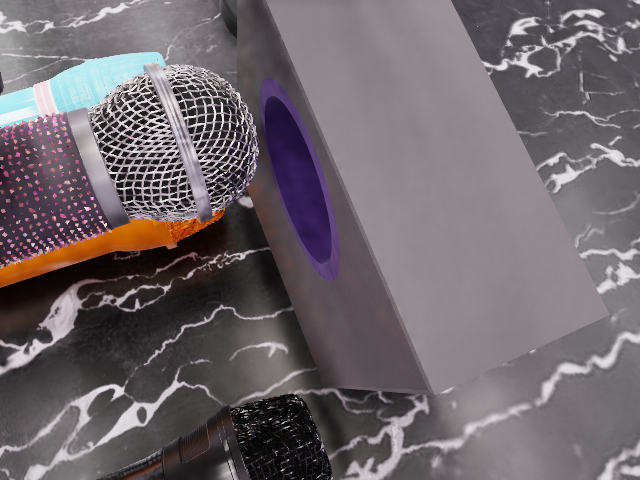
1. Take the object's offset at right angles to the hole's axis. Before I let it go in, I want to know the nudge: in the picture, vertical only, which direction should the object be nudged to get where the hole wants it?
Down
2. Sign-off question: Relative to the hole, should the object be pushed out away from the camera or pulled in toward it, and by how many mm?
In toward the camera, 17.6 mm
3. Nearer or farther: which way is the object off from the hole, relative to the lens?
Farther
